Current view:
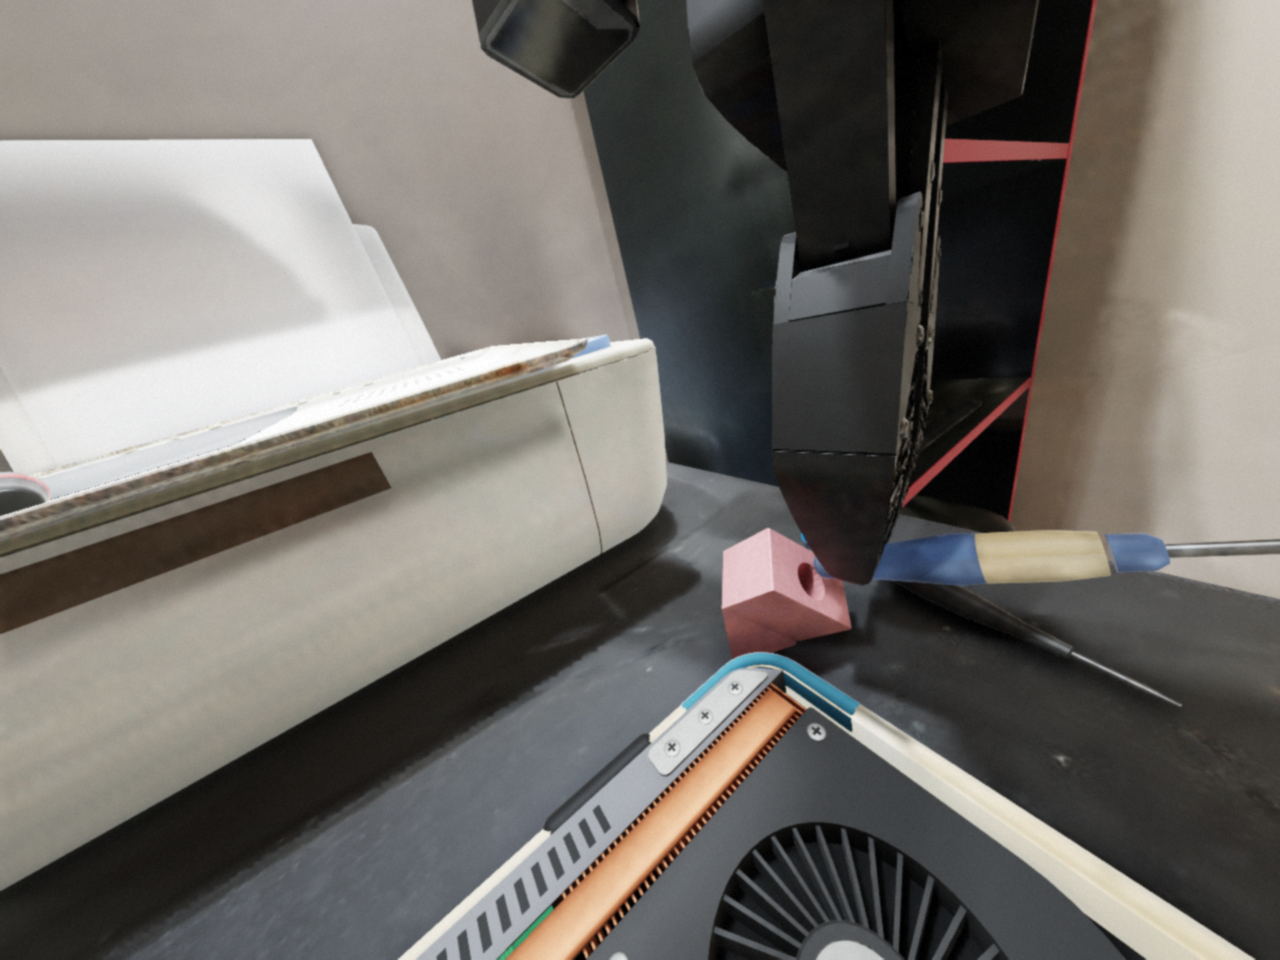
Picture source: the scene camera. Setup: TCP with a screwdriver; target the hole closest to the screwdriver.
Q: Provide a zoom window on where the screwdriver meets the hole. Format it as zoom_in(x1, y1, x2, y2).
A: zoom_in(780, 490, 940, 650)
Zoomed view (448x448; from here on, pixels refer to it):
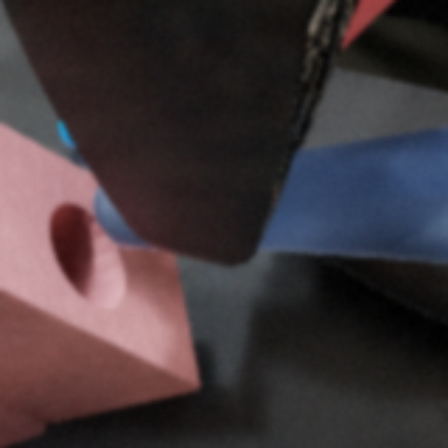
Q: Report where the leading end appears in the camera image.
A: (100, 209)
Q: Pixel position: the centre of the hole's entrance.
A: (87, 254)
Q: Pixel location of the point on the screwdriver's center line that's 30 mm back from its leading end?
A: (387, 198)
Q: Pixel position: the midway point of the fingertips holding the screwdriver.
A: (209, 231)
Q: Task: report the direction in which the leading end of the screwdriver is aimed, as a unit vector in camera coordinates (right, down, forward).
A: [-0.67, 0.20, 0.71]
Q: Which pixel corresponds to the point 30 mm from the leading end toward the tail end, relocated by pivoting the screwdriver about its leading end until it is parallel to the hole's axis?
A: (341, 116)
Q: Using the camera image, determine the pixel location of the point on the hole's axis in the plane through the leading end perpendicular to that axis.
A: (98, 250)
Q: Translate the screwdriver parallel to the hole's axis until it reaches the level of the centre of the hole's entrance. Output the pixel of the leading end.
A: (90, 213)
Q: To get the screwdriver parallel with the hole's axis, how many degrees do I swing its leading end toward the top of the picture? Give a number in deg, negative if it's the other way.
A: -18
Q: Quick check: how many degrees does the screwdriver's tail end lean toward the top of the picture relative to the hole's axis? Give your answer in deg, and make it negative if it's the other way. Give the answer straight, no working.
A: -18
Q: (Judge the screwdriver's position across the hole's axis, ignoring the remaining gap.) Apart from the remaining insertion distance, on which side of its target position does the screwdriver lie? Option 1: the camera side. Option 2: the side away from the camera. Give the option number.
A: 2
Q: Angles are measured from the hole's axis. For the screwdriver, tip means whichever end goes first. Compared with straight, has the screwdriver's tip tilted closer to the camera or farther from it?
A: Closer to the camera.
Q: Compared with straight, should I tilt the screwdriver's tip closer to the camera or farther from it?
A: Farther from the camera.
